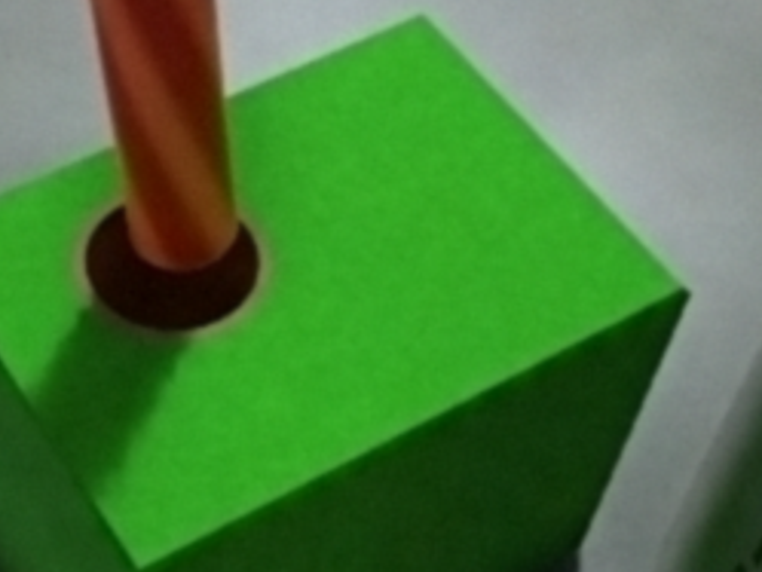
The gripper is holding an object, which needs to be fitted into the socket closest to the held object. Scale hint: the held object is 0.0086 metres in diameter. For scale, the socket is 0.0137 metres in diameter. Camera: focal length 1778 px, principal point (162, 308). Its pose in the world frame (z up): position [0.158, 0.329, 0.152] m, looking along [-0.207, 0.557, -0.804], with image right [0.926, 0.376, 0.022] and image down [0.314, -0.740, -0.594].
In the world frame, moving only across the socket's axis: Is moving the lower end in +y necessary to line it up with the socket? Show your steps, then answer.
Move right ≈ -0.8 mm, along [0.94, 0.34, 0.00]
Move away from the camera ≈ -2.2 mm, along [-0.34, 0.94, 0.00]
y: -0.8 × 0.34 + -2.2 × 0.94 = -2.3 mm
Answer: no
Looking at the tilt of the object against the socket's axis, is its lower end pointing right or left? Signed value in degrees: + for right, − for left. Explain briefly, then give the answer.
Lower end at (184, 231)
10 mm back along its center line: (172, 142)
If it were straight, that would be at (188, 147)
The difference has a component of 16.5 px left
At about 13.39 px/mm, that's 16.5 / 13.39 = 1.2 mm
Its tail end leans asin(1.2 / 10) = 7° that way, so its lower end points right
Answer: 7
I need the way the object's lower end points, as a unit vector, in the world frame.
[0.13, -0.01, -0.99]
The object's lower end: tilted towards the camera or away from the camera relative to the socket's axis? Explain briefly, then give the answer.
If it were straight, the object would be seen about 39° from end-on
It's seen about 43° from end-on
Its tail end leans 43 - 39 = 4° away from the camera, so its lower end points towards the camera
Answer: towards
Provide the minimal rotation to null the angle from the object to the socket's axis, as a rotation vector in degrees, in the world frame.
[1, 8, 0]
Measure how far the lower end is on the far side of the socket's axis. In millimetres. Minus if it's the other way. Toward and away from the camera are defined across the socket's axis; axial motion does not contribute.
2.2
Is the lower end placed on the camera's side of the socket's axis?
no
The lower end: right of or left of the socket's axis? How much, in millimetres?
right, 0.8 mm
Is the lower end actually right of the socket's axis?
yes
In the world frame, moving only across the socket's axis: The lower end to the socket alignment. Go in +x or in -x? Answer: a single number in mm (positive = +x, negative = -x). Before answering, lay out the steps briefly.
Move right ≈ -0.8 mm, along [0.94, 0.34, 0.00]
Move away from the camera ≈ -2.2 mm, along [-0.34, 0.94, 0.00]
x: -0.8 × 0.94 + -2.2 × -0.34 = 0.0 mm
Answer: 0.0
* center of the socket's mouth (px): (172, 260)
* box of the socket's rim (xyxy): [84, 193, 258, 330]
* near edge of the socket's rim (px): (168, 330)
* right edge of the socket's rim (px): (259, 264)
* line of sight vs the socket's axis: 38°
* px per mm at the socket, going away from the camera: 10.0
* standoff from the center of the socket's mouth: 0.9 mm
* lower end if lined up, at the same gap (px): (172, 253)
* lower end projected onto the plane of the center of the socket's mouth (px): (183, 239)
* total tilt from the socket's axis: 8°
